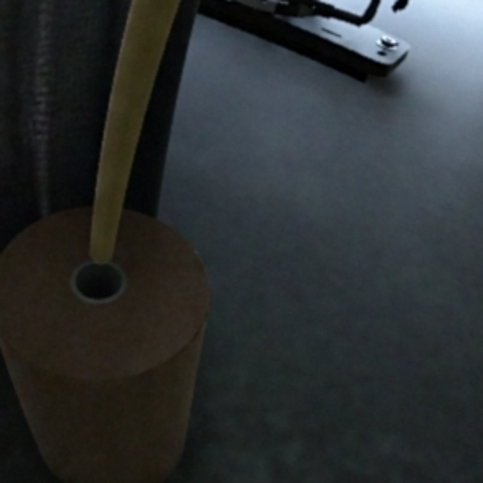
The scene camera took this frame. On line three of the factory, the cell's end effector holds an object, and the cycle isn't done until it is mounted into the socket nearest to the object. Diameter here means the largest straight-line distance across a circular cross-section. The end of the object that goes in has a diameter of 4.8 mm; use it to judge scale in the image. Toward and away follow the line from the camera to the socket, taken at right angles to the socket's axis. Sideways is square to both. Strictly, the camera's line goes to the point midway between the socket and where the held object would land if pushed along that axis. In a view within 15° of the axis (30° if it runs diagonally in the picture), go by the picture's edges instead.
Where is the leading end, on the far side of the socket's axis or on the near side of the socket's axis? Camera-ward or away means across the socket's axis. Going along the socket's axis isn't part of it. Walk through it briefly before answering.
Leading end at (100, 258), socket at (98, 280)
Gap along the axis ≈ 3.1 mm
Pushed straight in, it lands at (100, 271)
Its miss has a component of 9.2 px to the far side
Scale that way ≈ 4.65 px/mm
Offset = 9.2 / 4.65 = 2.0 mm
Final answer: Far side
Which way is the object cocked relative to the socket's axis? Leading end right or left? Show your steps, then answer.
Leading end at (100, 258)
30 mm back along its center line: (132, 84)
If it were straight, that would be at (107, 84)
The difference has a component of 25.6 px right
At about 7.94 px/mm, that's 25.6 / 7.94 = 3.2 mm
Its upper end leans asin(3.2 / 30) = 6° that way, so its leading end points left
Final answer: Left
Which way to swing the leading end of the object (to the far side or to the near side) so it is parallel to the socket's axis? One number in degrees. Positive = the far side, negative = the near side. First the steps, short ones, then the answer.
Leading end at (100, 258)
30 mm back along its center line: (132, 84)
If it were straight, that would be at (107, 84)
The difference has a component of 2.1 px to the far side
At about 3.68 px/mm, that's 2.1 / 3.68 = 0.6 mm
Its upper end leans asin(0.6 / 30) = 1° that way, so its leading end points to the near side
Final answer: 1
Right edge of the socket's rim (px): (122, 280)
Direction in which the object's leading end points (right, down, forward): [-0.42, 0.71, 0.57]
